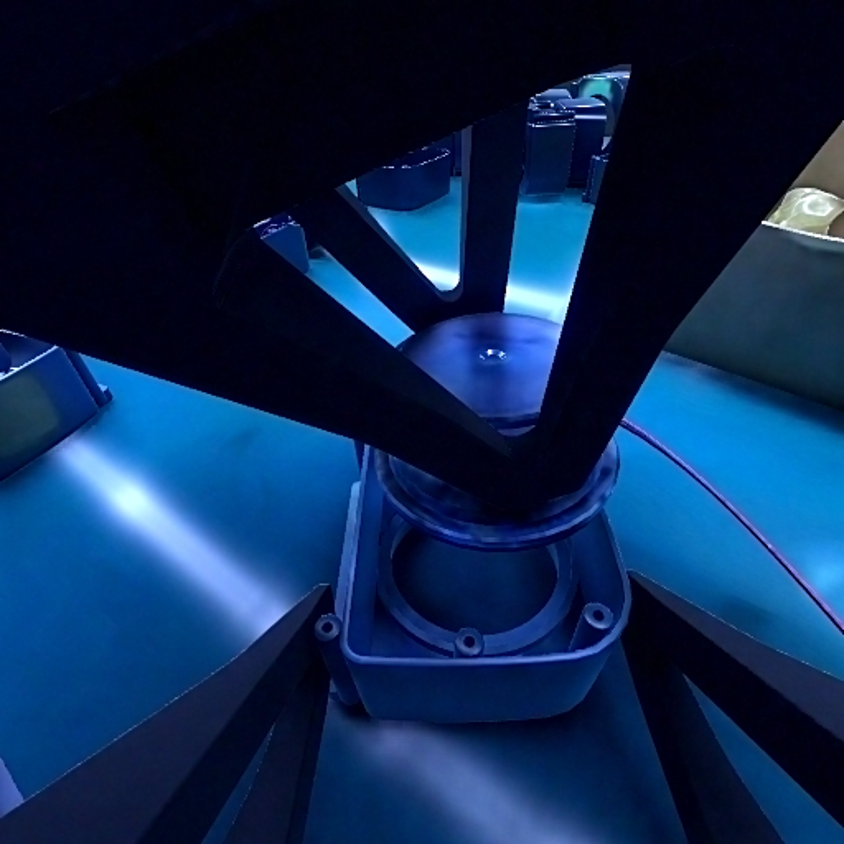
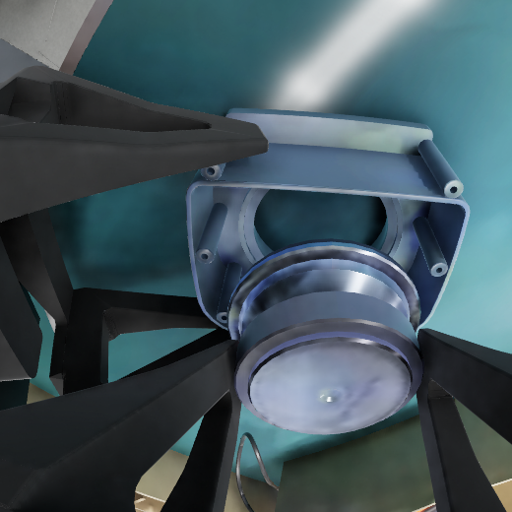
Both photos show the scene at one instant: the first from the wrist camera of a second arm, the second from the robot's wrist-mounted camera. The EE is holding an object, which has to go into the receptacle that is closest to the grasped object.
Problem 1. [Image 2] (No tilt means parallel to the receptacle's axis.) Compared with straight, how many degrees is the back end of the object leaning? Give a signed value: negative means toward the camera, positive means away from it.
-2°

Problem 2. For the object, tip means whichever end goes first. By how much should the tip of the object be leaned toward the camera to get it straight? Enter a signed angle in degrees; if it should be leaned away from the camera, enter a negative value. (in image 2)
2°

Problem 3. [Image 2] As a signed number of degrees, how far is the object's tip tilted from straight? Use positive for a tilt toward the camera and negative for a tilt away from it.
-2°

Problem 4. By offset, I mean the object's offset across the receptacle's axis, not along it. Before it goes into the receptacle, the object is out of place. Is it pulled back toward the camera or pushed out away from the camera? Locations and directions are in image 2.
Pushed out

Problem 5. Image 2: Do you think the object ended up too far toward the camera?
No

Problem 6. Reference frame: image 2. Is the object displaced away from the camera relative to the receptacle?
Yes

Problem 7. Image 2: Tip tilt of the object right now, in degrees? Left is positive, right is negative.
+2°
